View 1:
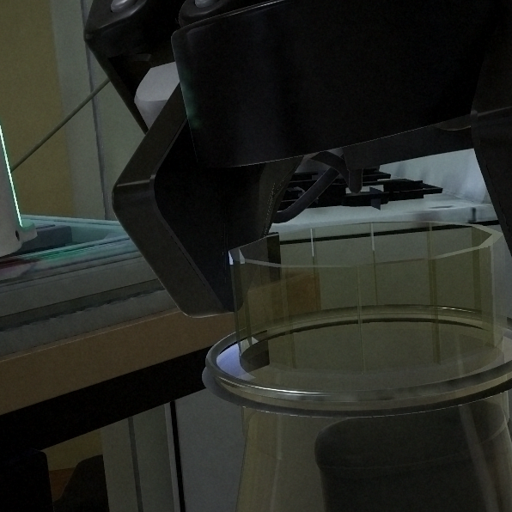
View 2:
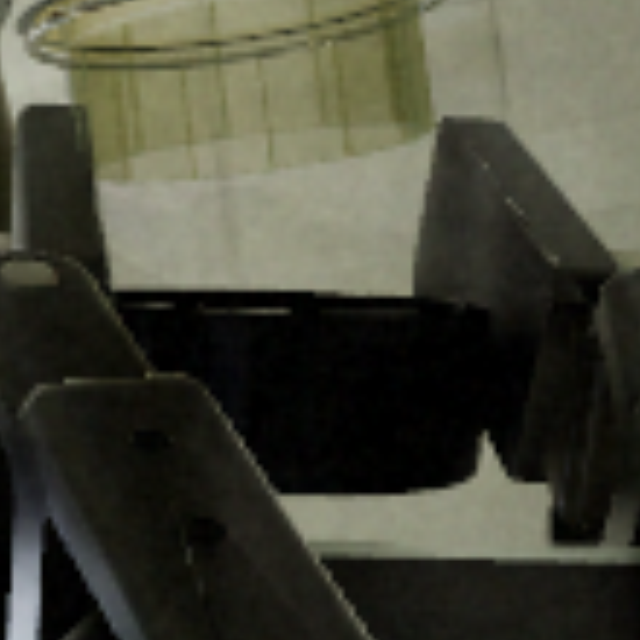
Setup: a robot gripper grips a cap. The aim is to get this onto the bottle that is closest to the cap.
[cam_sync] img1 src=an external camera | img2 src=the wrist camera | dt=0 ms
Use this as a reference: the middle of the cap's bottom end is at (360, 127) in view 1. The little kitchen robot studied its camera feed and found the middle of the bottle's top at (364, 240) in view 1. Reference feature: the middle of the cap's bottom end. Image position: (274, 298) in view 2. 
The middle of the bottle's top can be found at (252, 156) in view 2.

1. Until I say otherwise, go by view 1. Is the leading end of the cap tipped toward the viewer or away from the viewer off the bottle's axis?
away
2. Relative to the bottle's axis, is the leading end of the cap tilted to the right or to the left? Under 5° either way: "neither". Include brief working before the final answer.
Leading end at (360, 127)
10 mm back along its center line: (340, 46)
If it were straight, that would be at (355, 44)
The difference has a component of 14.3 px to the left
At about 8.24 px/mm, that's 14.3 / 8.24 = 1.7 mm
Its rear end leans asin(1.7 / 10) = 10° that way, so its leading end points to the right
Final answer: right
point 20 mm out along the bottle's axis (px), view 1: (354, 79)
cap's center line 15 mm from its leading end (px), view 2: (269, 451)
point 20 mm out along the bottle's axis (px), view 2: (279, 358)
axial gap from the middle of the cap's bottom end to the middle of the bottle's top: 14.2 mm
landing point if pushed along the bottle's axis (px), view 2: (256, 155)
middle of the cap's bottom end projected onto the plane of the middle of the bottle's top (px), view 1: (366, 240)
